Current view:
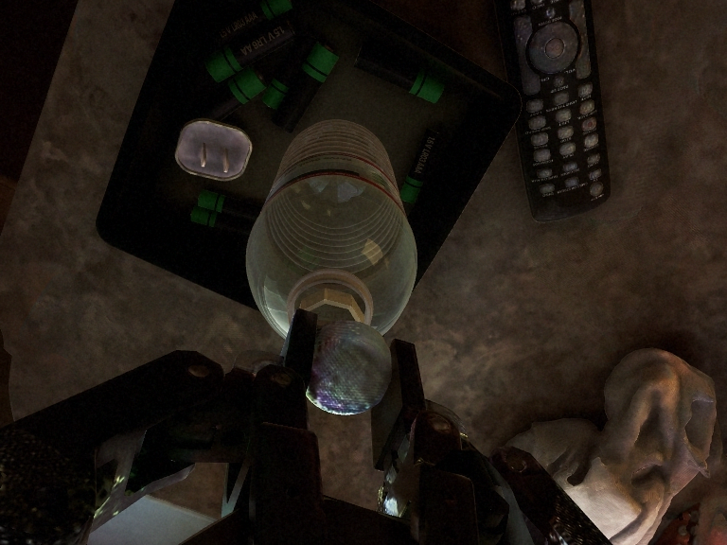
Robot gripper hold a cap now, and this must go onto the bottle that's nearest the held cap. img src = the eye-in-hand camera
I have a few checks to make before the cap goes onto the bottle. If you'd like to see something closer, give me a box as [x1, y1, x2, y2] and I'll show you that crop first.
[260, 290, 440, 470]
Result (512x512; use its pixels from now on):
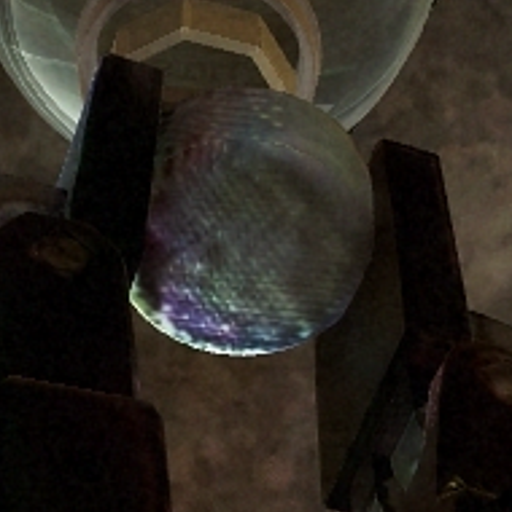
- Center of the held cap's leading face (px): (244, 196)
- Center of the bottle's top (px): (195, 117)
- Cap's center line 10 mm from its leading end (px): (242, 251)
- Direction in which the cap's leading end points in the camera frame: [-0.01, -0.42, 0.91]
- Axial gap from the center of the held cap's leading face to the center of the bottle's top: 5.1 mm
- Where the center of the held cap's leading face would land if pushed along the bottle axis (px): (244, 171)
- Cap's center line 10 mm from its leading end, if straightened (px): (244, 250)
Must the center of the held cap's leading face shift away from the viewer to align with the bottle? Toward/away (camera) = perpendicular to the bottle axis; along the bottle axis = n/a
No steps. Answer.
No
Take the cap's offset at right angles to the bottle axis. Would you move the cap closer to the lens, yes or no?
Yes
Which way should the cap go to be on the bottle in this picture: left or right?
left
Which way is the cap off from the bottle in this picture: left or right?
right
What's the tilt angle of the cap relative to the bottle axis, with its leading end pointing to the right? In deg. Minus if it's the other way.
1.2
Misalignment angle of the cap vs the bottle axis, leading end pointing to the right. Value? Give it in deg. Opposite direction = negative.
1.2
